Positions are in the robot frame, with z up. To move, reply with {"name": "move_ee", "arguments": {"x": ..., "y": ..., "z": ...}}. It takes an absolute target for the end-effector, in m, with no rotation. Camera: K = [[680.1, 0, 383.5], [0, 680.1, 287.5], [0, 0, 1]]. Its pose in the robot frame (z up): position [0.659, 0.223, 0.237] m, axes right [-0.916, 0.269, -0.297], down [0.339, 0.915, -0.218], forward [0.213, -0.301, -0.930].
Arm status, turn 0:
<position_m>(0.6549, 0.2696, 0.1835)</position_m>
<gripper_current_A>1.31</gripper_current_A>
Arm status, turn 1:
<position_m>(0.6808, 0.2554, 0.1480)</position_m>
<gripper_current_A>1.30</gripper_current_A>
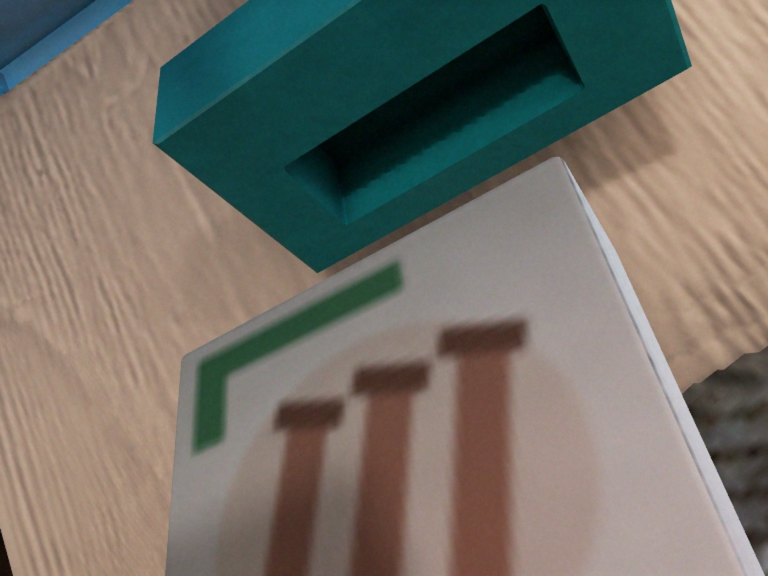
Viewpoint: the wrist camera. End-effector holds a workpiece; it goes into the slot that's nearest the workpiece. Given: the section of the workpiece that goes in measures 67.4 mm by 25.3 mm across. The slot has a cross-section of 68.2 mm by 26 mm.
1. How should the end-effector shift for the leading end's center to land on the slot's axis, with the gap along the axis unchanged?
{"name": "move_ee", "arguments": {"x": 0.6690, "y": 0.2630, "z": 0.1286}}
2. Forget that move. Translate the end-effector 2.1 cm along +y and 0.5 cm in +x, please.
{"name": "move_ee", "arguments": {"x": 0.6858, "y": 0.2764, "z": 0.1480}}
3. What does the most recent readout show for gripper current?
1.30 A
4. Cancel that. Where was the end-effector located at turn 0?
(0.6549, 0.2696, 0.1835)
